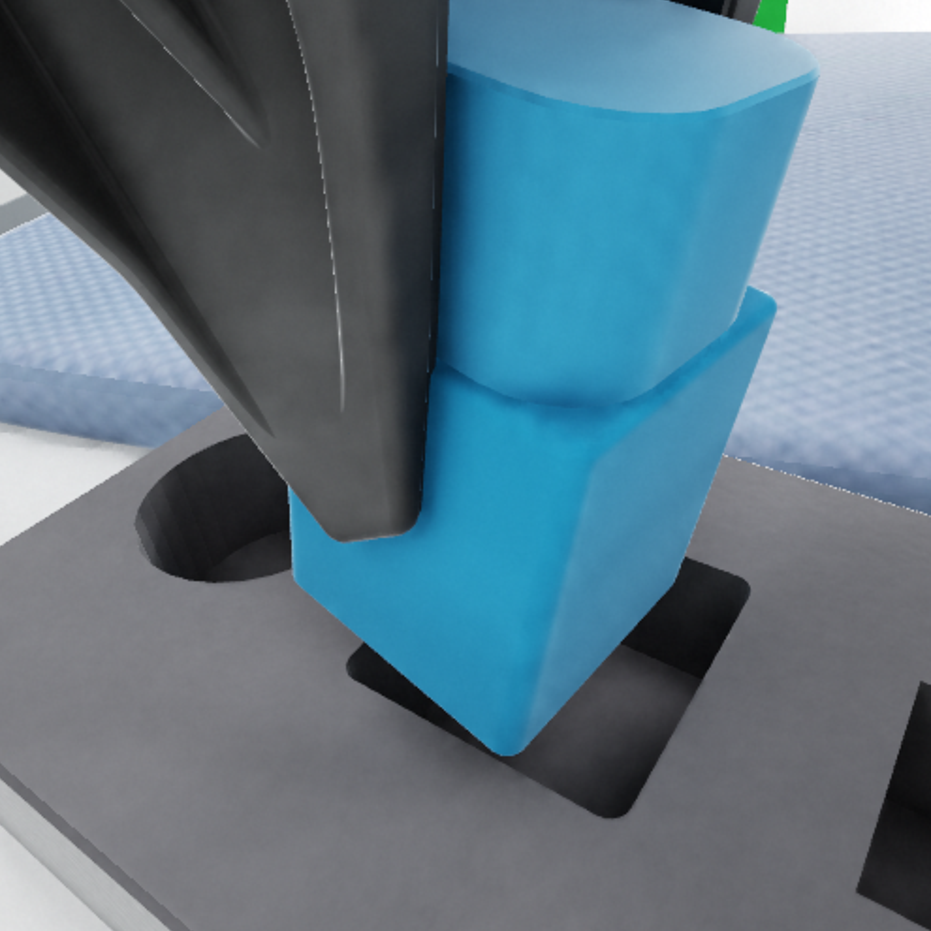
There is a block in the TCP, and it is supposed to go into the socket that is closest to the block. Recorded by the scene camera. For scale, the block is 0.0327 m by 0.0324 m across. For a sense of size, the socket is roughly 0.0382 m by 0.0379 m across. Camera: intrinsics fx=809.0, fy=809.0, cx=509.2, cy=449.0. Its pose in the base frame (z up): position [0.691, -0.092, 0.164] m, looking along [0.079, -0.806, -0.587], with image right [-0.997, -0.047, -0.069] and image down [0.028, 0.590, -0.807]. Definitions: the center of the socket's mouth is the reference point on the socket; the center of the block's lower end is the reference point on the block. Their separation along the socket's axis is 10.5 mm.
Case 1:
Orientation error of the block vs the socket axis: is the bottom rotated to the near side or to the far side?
Far side

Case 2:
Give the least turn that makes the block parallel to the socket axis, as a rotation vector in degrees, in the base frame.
[5, 11, 0]

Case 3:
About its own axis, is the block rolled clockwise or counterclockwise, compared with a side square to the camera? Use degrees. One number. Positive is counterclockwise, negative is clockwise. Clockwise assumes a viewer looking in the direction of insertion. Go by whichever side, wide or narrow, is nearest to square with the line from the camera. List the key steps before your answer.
Across its bottom, its midline runs from [391, 503] to [605, 660]
Square to the camera, that would run from [352, 552] to [629, 600]
So it's rolled about 33° clockwise
So: -33

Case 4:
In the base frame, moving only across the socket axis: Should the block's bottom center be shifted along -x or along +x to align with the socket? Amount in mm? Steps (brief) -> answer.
Move right ≈ 7.0 mm, along [-1.00, -0.10, 0.00]
Move to the far side ≈ 1.3 mm, along [0.10, -1.00, 0.00]
x: 7.0 × -1.0 + 1.3 × 0.1 = -6.9 mm
So: 6.9 mm -x

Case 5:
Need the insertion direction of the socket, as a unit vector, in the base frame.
[0.00, 0.00, -1.00]

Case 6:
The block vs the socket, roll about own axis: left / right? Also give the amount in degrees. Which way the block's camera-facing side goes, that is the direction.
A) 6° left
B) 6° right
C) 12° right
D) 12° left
A

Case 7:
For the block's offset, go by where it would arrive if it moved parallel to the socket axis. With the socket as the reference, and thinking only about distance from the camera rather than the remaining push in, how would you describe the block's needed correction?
Further from the camera

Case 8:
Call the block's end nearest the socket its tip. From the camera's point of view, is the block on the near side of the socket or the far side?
The near side.

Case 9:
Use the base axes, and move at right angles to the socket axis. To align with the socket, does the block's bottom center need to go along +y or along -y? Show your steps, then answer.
Move right ≈ 7.0 mm, along [-1.00, -0.10, 0.00]
Move to the far side ≈ 1.3 mm, along [0.10, -1.00, 0.00]
y: 7.0 × -0.1 + 1.3 × -1.0 = -2.0 mm
So: -y

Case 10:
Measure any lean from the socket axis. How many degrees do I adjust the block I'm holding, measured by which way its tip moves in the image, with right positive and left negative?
11°

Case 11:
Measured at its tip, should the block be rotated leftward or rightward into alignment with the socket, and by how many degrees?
Rightward, 11°
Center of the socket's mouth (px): [553, 624]
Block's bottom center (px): [490, 576]
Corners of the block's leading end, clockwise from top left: [284, 575], [478, 444], [681, 576], [508, 767]
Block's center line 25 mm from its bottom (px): [519, 407]
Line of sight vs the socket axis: 42°
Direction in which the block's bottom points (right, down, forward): [-0.13, 0.74, 0.66]
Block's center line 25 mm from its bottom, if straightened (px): [469, 392]
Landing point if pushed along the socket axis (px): [497, 637]
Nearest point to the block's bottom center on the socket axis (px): [550, 563]
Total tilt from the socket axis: 12°
